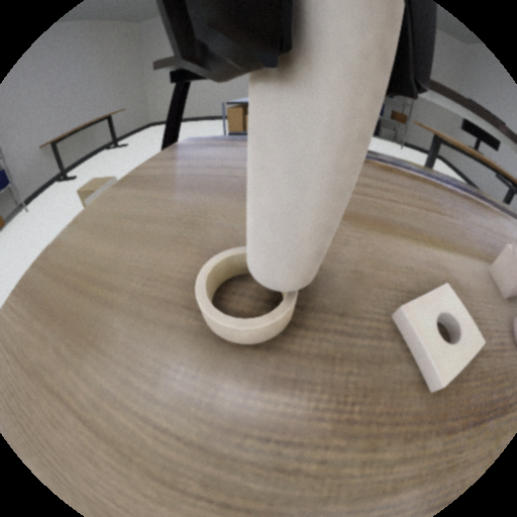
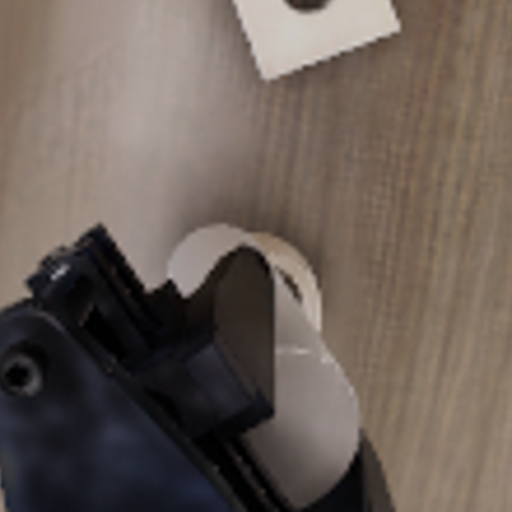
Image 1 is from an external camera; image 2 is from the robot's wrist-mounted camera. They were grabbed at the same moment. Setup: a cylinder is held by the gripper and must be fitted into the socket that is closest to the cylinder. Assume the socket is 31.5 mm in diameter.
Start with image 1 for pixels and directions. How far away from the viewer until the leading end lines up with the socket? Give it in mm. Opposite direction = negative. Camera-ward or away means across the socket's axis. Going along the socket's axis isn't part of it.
-9.0
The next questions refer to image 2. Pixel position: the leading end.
[218, 275]
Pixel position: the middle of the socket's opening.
[252, 316]
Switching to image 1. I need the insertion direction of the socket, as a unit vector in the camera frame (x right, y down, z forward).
[0.00, 0.69, 0.72]
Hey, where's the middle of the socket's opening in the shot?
[246, 280]
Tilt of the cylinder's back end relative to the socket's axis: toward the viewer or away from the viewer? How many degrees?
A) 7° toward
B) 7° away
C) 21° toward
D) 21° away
A
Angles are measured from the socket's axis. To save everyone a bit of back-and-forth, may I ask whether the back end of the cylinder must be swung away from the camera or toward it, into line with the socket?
Away
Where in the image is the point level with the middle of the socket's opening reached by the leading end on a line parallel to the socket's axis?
[282, 265]
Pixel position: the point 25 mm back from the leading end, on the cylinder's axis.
[293, 214]
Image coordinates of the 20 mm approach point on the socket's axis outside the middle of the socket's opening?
[244, 242]
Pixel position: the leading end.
[282, 260]
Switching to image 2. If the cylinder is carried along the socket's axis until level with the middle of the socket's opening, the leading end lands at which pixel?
[218, 271]
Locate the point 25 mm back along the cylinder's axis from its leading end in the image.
[229, 304]
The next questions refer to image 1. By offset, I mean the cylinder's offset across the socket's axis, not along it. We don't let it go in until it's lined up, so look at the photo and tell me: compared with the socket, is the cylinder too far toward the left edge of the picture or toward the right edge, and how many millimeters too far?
Toward the right edge, 14.2 mm
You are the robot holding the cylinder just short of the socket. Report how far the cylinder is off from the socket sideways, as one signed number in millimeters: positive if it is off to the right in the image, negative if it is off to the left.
+14.2 mm
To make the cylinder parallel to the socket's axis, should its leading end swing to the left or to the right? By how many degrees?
3° right
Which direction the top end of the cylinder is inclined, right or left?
It is inclined to the right.
